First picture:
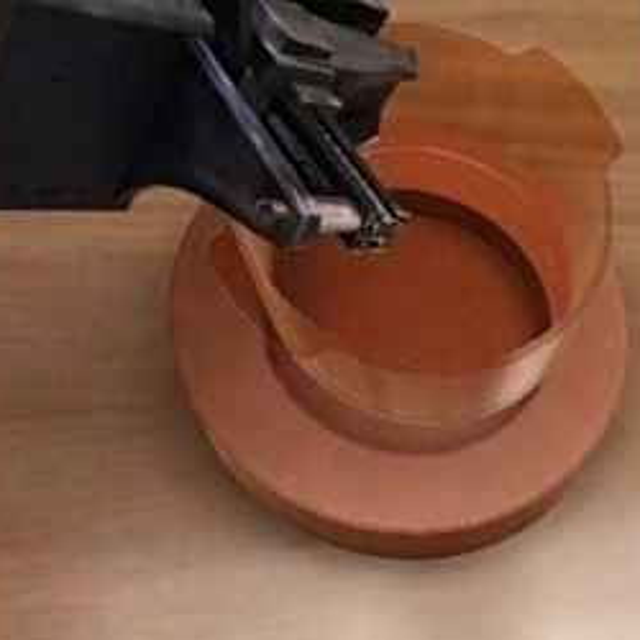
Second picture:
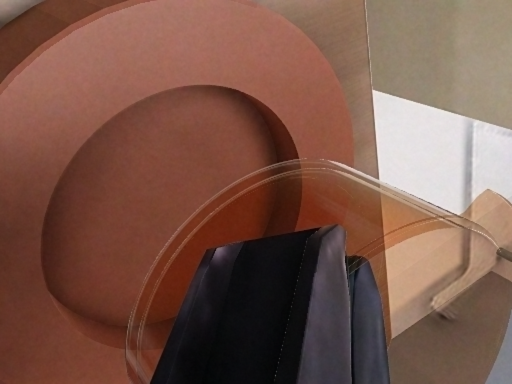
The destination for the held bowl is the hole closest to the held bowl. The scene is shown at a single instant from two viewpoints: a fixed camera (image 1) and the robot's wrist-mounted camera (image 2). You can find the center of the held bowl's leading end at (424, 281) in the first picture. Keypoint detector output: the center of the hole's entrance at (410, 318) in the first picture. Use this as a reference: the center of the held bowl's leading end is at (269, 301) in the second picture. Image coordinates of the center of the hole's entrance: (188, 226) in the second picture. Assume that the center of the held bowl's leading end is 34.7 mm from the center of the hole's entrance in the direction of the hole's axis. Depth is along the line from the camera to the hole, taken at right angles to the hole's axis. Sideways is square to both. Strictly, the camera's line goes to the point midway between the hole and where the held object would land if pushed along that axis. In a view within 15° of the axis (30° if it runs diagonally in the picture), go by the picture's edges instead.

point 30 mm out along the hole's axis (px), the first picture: (410, 265)
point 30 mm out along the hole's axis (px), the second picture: (244, 276)
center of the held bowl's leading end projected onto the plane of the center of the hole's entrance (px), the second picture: (202, 241)
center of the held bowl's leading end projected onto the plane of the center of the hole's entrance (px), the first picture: (422, 340)

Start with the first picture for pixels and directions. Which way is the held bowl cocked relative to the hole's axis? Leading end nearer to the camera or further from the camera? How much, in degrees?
1° further

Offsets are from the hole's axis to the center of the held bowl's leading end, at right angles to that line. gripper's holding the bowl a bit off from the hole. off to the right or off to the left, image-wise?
to the right

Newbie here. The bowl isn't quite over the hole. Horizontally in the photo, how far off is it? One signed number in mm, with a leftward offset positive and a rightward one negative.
-3.7 mm

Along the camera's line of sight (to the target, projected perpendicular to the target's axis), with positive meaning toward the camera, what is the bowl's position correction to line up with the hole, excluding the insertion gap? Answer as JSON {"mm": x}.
{"mm": -6.7}

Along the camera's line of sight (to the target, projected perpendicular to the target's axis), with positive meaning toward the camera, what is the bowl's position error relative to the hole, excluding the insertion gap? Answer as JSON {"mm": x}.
{"mm": 6.7}

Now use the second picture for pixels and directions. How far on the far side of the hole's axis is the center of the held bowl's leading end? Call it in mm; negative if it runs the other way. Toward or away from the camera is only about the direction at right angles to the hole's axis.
7.7

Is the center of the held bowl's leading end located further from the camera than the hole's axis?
yes
